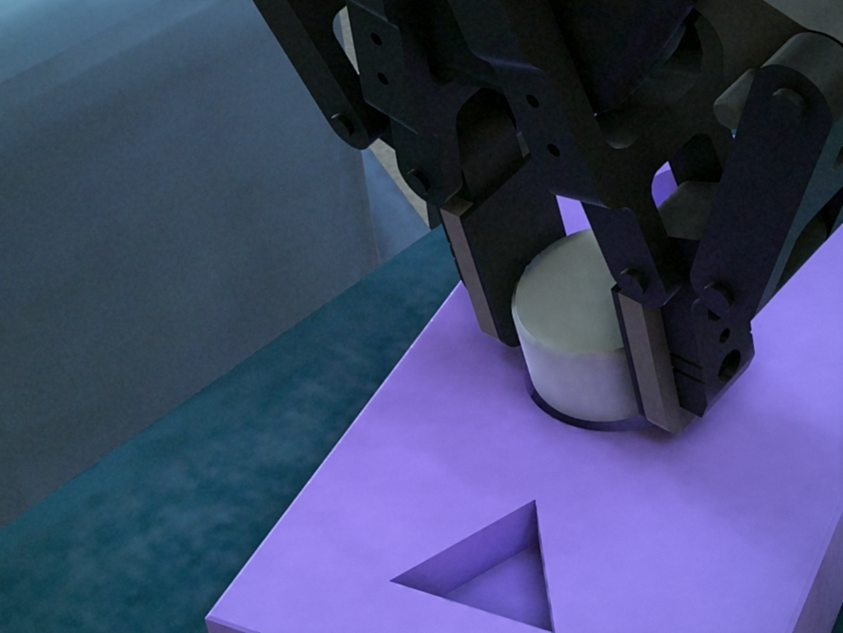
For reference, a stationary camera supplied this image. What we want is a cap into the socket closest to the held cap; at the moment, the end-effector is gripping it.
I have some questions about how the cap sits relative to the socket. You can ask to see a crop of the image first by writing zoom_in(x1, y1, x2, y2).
zoom_in(470, 190, 790, 510)
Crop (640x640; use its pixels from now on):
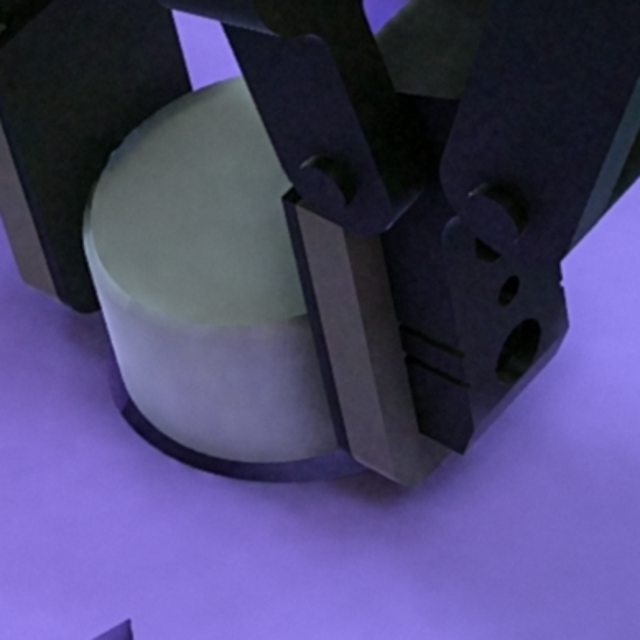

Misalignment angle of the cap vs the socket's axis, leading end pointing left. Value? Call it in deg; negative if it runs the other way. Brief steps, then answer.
Leading end at (288, 323)
10 mm back along its center line: (272, 253)
If it were straight, that would be at (284, 242)
The difference has a component of 13.1 px left
At about 10.59 px/mm, that's 13.1 / 10.59 = 1.2 mm
Its top leans asin(1.2 / 10) = 7° that way, so its leading end points right
Final answer: -7

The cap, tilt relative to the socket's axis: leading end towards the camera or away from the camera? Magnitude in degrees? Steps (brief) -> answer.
If it were straight, the cap would be seen about 50° from end-on
It's seen about 42° from end-on
Its top leans 50 - 42 = 8° towards the camera, so its leading end points away from the camera
Final answer: Away, 8°

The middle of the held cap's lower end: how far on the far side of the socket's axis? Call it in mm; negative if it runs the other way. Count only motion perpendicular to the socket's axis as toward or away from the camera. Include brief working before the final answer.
Leading end at (288, 323), socket at (290, 353)
Gap along the axis ≈ 3.8 mm
Pushed straight in, it lands at (289, 353)
Its miss has a component of 0.2 px away from the camera
Scale that way ≈ 6.66 px/mm
Offset = 0.2 / 6.66 = 0.0 mm
Final answer: 0.0

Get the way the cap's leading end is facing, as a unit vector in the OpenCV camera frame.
[0.24, 0.67, 0.70]

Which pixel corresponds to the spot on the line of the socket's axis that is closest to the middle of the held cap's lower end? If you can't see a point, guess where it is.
(289, 323)
